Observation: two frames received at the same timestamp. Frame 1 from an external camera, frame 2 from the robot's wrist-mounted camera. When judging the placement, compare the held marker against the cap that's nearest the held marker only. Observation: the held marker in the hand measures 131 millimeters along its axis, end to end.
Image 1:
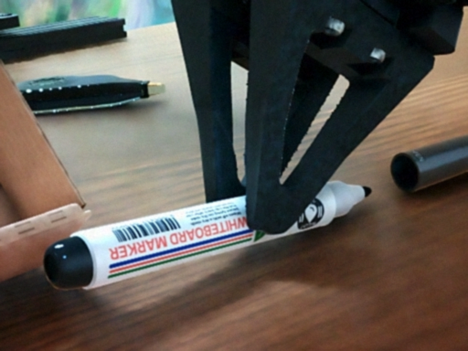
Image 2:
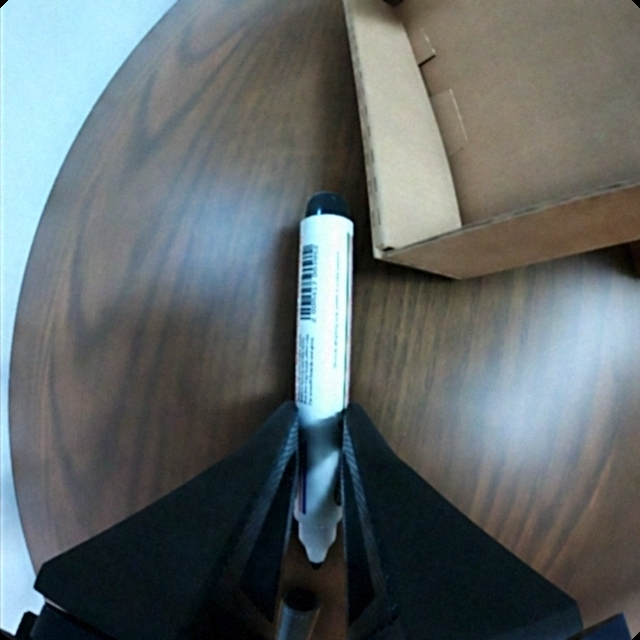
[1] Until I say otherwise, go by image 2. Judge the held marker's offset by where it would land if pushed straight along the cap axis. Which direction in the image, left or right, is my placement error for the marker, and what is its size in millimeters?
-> Right, 2 mm

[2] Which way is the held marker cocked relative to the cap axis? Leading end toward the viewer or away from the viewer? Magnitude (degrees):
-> Away, 7°

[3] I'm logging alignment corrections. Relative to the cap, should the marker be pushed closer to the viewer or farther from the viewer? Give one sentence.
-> It should be pushed closer to the viewer.

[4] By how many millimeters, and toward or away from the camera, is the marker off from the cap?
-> 3 mm away from the camera.

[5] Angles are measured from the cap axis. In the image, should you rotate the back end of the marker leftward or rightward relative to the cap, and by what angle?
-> Rightward, 8°

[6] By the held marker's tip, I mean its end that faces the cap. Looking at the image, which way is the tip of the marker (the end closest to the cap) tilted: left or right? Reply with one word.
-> right
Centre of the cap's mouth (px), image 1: (405,172)
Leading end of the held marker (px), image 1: (370,190)
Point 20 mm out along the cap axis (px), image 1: (365,185)
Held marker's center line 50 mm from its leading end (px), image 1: (272,214)
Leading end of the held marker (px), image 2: (316,569)
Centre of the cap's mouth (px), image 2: (301,599)
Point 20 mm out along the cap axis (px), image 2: (310,564)
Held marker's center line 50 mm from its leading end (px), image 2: (320,456)
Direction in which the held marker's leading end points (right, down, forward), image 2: [-0.03, 1.00, -0.03]
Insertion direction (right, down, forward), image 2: [-0.18, 0.98, -0.12]
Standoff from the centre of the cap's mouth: 16 mm
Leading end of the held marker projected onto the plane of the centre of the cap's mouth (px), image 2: (309,595)
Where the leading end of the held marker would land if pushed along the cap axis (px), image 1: (400,180)

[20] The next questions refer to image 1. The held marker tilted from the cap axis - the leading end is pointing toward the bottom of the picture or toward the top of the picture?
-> Down

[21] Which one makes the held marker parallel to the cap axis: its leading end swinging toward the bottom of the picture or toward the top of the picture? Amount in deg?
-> Up, 3°
